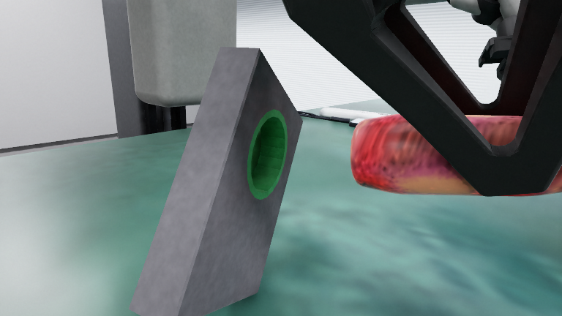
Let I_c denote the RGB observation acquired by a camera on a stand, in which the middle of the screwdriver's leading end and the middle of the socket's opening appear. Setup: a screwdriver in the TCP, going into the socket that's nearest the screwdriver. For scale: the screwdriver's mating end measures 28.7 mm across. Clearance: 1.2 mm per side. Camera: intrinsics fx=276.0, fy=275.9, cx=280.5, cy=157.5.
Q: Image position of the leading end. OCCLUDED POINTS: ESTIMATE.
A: (358,153)
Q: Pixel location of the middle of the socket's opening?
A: (270,155)
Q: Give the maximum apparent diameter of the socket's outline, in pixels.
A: 77 px
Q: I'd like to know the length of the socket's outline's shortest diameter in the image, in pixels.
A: 31 px
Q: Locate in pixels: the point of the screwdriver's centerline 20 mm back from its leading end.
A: (413,154)
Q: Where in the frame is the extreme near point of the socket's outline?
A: (252,153)
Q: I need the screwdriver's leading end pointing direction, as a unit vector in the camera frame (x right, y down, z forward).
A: [-0.86, -0.03, 0.52]
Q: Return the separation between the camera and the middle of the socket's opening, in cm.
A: 11.3 cm
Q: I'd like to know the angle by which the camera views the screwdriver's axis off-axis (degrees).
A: 74.5°
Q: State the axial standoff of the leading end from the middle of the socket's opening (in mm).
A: 33 mm
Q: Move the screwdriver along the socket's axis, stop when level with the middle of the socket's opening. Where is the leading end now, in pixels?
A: (282,140)
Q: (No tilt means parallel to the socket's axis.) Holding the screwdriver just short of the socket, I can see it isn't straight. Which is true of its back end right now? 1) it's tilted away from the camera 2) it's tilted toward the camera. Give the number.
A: 2
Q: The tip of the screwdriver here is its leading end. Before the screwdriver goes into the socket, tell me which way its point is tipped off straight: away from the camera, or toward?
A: Away
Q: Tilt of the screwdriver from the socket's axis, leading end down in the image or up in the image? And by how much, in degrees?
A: Down, 7.9°
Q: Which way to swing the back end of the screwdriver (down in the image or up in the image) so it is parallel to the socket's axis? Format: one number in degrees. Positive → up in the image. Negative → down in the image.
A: -7.9
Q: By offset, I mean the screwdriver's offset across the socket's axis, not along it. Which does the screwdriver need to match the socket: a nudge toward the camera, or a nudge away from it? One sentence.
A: It needs a nudge toward the camera.
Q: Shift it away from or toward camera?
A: Toward
